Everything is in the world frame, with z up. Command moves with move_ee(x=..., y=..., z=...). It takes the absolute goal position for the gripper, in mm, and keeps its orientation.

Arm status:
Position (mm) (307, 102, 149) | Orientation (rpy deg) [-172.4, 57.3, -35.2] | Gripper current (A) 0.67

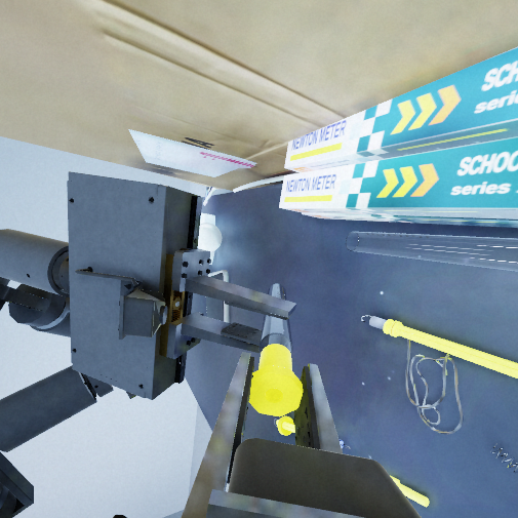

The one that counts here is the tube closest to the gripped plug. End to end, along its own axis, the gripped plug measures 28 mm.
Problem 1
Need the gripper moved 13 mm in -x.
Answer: move_ee(x=294, y=102, z=149)
